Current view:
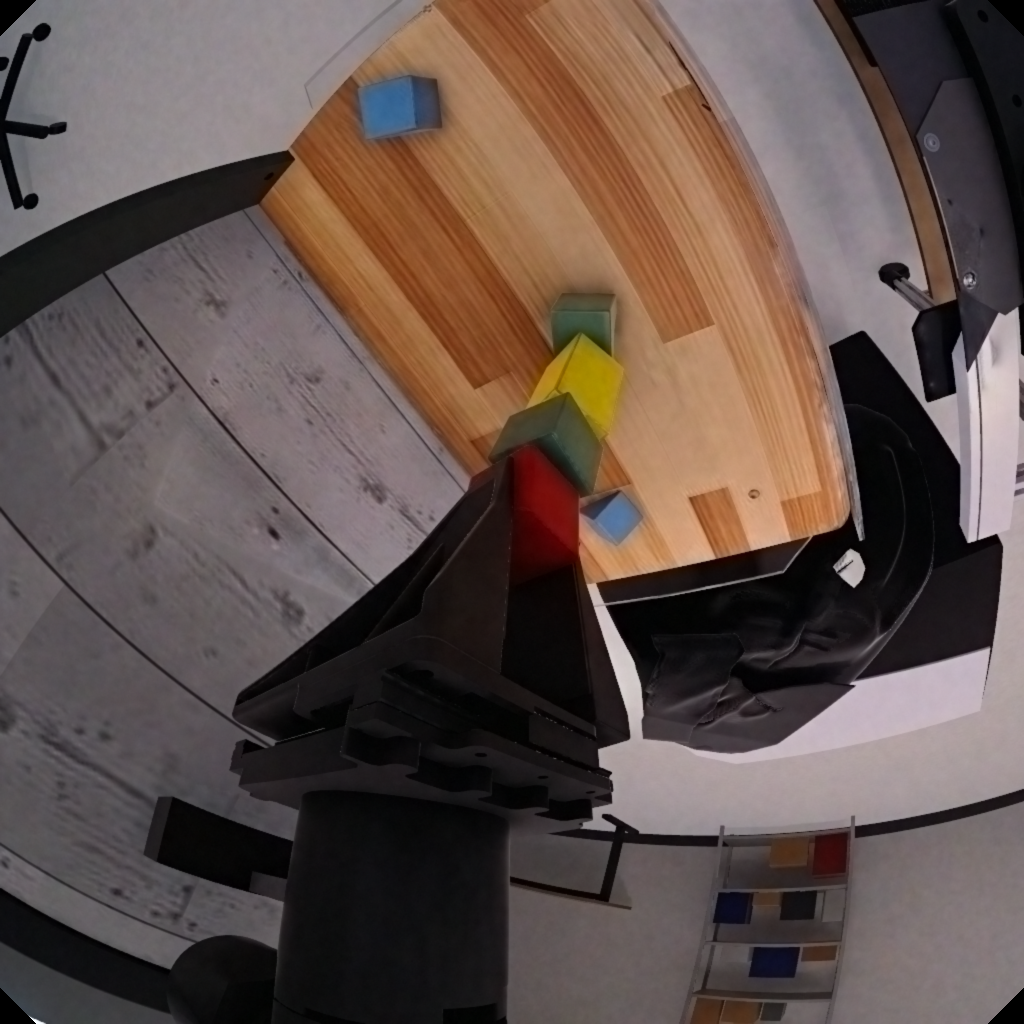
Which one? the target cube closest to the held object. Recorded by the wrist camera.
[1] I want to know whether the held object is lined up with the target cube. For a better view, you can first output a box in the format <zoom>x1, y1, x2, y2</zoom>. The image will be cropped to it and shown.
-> <zoom>420, 380, 620, 580</zoom>
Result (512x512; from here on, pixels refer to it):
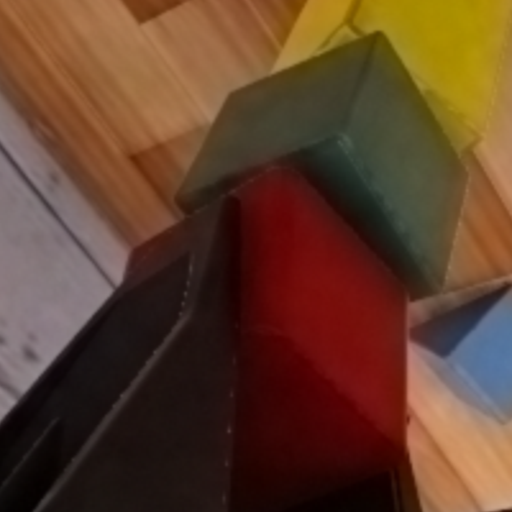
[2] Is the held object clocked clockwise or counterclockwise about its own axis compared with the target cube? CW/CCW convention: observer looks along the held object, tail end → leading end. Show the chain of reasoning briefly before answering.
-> Across its leading end, its midline runs from (188, 315) to (354, 229)
Matched to the target cube, that would run from (183, 309) to (359, 235)
So it's rolled about 5° counterclockwise
Answer: counterclockwise
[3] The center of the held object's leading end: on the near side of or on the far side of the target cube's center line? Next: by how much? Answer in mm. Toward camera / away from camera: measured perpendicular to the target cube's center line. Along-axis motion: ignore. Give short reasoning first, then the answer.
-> Leading end at (268, 273), target cube at (306, 247)
Gap along the axis ≈ 5.0 mm
Pushed straight on, it lands at (277, 251)
Its miss has a component of 13.8 px to the far side
Scale that way ≈ 5.29 px/mm
Offset = 13.8 / 5.29 = 2.6 mm
Answer: 2.6 mm to the far side
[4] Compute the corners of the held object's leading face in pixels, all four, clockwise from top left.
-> (120, 252), (287, 156), (416, 295), (252, 373)
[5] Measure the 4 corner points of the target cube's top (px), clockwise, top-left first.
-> (166, 200), (342, 132), (447, 296), (276, 345)
